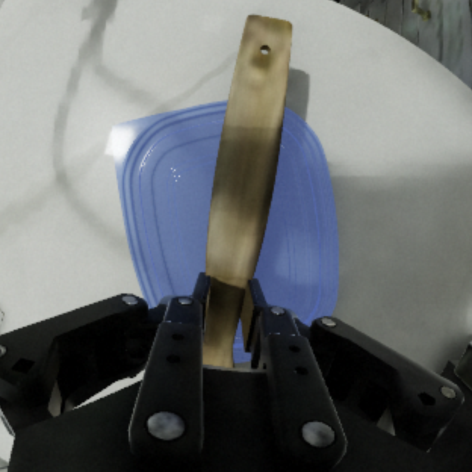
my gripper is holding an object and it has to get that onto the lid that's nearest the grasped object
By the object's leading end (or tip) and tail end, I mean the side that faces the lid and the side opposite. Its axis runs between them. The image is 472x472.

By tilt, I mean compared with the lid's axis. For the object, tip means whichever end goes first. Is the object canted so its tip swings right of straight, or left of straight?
Right
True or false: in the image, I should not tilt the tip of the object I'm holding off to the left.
False
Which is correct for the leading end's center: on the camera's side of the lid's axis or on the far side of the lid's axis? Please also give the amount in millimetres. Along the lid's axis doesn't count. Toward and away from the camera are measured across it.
15.1 mm to the far side
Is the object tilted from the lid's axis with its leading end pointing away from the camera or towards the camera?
towards
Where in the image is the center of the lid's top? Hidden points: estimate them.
(235, 244)
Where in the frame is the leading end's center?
(219, 281)
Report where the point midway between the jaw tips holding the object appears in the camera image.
(226, 293)
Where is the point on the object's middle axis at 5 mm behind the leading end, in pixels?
(218, 285)
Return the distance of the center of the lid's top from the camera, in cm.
15.1 cm
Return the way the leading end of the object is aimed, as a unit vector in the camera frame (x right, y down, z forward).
[-0.02, -0.35, 0.94]
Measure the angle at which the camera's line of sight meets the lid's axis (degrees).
12
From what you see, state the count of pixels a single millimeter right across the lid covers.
1.8
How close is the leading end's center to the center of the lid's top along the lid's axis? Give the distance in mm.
Can't tell exactly from nearly end-on: probably 8 to 24 mm. A look from the side would help.
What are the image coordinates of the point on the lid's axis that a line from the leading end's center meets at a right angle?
(236, 251)
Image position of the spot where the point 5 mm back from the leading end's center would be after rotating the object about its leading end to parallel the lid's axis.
(219, 285)
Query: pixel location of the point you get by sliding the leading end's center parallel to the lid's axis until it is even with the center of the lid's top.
(219, 270)
